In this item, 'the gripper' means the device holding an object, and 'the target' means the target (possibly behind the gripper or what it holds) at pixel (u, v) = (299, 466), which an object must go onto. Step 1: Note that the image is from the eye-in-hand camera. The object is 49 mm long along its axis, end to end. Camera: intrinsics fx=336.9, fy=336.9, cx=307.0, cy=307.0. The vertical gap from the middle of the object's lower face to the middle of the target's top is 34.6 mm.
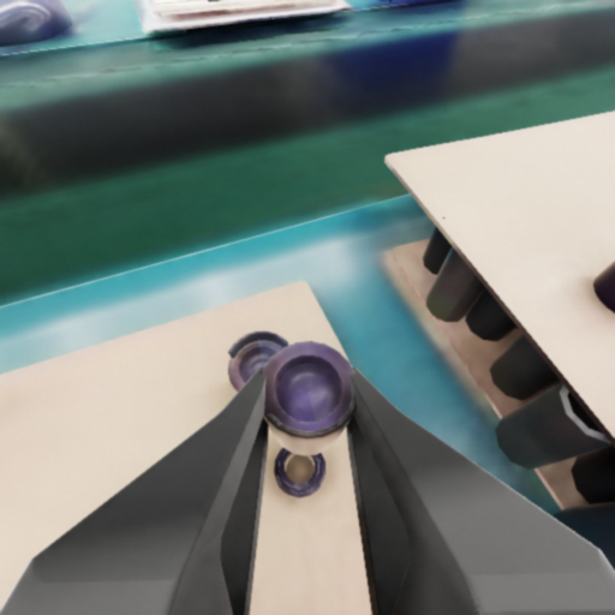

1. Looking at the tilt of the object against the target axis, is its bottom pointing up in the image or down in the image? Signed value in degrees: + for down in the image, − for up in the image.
-6.0

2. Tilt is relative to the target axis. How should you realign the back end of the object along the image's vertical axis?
Tilt it up

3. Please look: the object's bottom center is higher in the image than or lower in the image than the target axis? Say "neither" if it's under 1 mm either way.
Higher
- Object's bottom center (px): (306, 415)
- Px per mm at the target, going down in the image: 2.3
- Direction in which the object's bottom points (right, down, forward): [-0.01, 0.48, 0.88]
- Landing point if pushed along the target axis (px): (306, 436)
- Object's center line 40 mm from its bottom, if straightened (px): (307, 377)
